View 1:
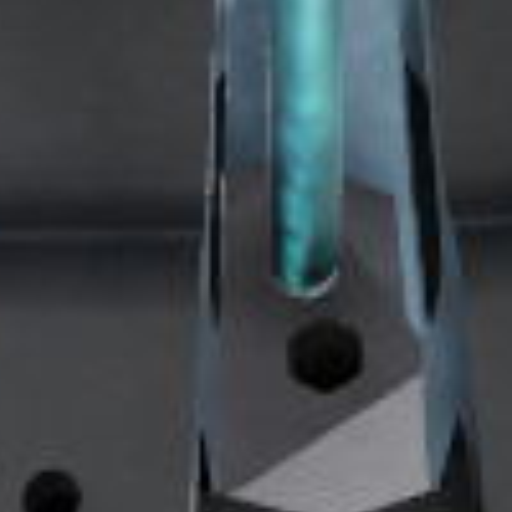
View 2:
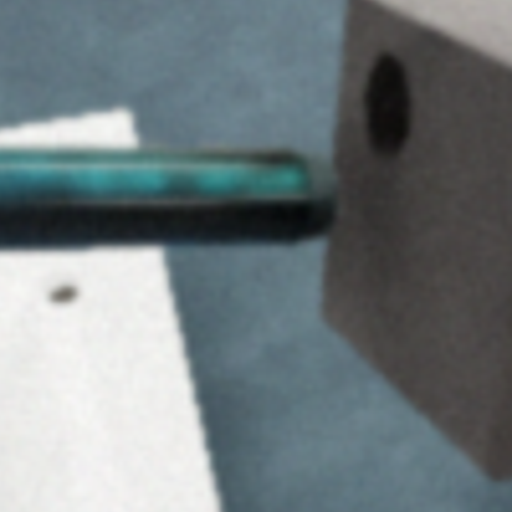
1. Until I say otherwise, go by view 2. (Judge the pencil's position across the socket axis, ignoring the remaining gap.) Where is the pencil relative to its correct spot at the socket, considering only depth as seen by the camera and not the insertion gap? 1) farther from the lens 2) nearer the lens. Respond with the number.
1
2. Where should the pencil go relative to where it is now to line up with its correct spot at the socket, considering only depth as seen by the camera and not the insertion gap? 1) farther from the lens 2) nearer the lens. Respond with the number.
2
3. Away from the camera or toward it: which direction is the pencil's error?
Away from the camera.
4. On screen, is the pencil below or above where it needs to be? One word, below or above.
below
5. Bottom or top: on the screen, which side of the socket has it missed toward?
bottom
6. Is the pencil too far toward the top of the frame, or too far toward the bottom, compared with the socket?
Too far toward the bottom
